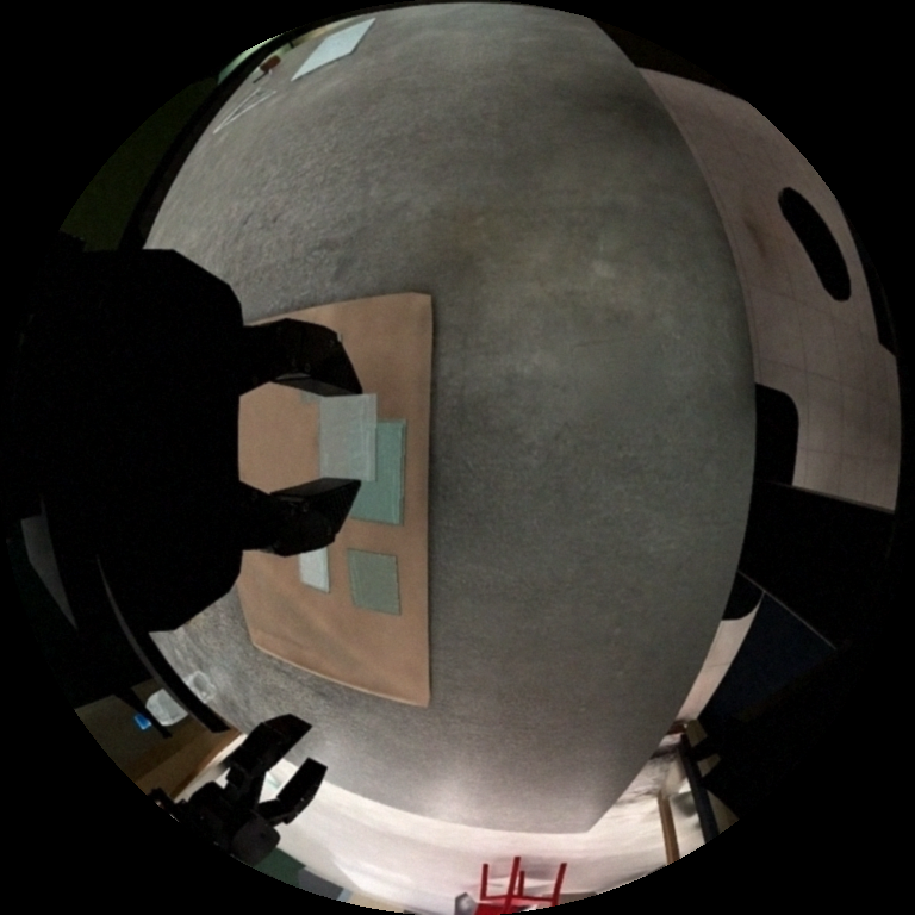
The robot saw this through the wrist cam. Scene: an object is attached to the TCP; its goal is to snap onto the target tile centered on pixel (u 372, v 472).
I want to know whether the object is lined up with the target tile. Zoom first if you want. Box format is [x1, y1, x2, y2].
[230, 290, 490, 550]
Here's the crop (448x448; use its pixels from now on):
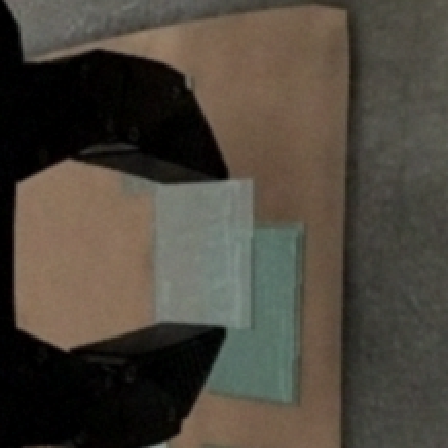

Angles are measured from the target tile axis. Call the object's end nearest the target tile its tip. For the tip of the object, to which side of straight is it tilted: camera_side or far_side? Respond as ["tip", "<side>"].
["tip", "far_side"]

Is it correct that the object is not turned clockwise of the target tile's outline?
Yes

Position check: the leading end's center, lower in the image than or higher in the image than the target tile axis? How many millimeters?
higher, 26 mm

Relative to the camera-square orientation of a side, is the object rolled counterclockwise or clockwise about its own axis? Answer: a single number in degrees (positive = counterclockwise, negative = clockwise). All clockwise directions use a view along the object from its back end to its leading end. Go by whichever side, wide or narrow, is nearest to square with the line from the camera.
-1

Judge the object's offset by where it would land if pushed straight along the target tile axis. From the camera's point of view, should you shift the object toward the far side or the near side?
The near side

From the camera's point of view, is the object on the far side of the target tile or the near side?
The far side

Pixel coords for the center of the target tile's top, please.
(245, 314)

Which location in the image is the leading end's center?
(202, 253)

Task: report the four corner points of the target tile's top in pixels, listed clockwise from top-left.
(203, 227), (297, 229), (292, 404), (201, 389)

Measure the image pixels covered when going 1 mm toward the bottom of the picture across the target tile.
2.4

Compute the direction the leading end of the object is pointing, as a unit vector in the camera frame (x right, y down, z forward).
[0.18, -0.07, 0.98]

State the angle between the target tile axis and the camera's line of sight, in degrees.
30 deg

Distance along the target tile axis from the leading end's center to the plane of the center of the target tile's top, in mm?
25 mm

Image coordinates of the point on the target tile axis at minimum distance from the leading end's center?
(214, 320)
